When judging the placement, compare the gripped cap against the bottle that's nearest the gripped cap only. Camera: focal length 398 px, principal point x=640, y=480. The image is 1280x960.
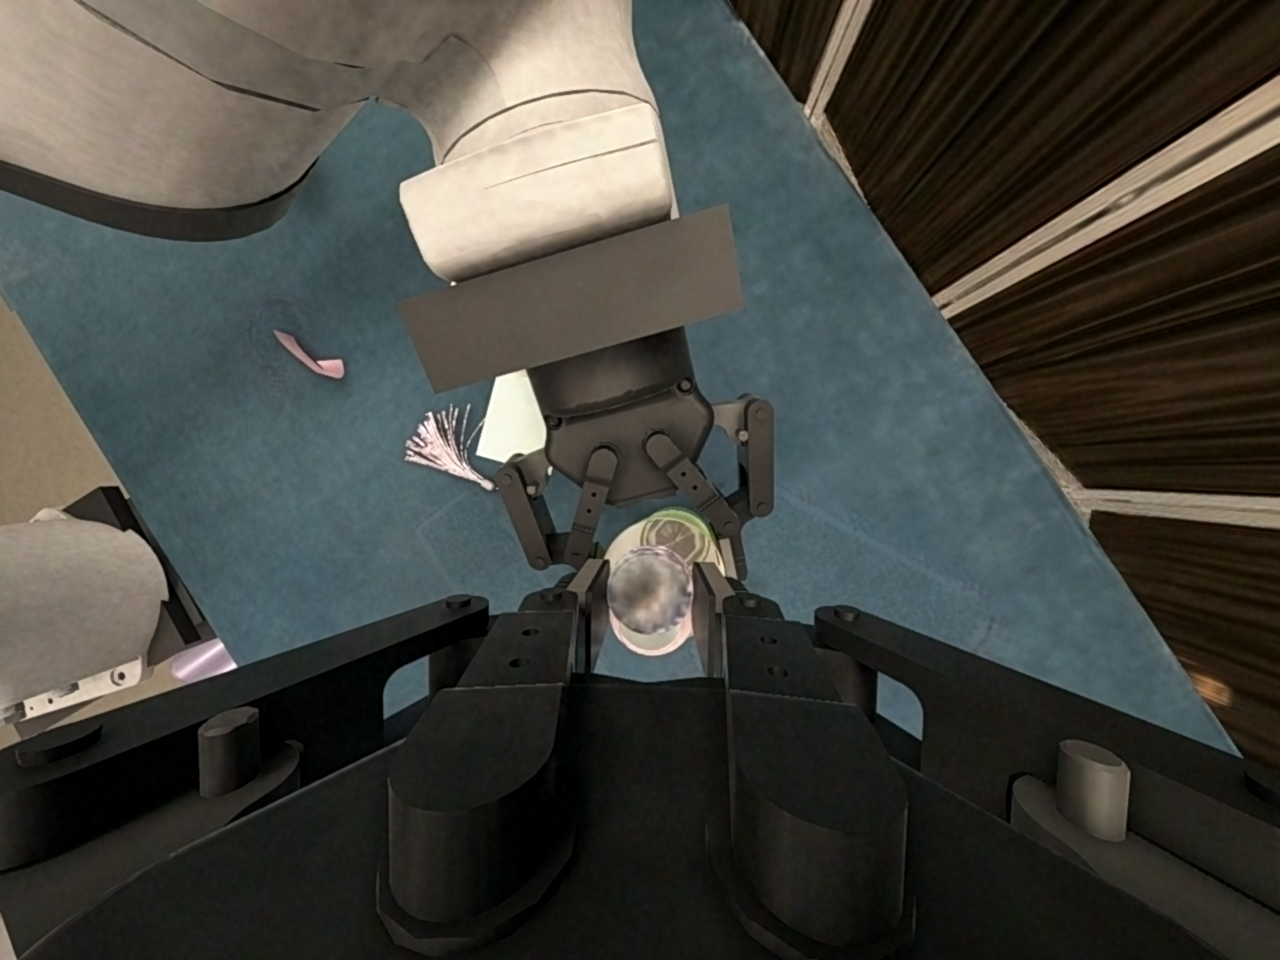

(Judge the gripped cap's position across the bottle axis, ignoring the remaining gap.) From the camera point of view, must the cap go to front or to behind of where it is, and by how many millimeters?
To behind, 13.4 mm
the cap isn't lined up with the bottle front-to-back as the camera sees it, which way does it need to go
back, away from the camera
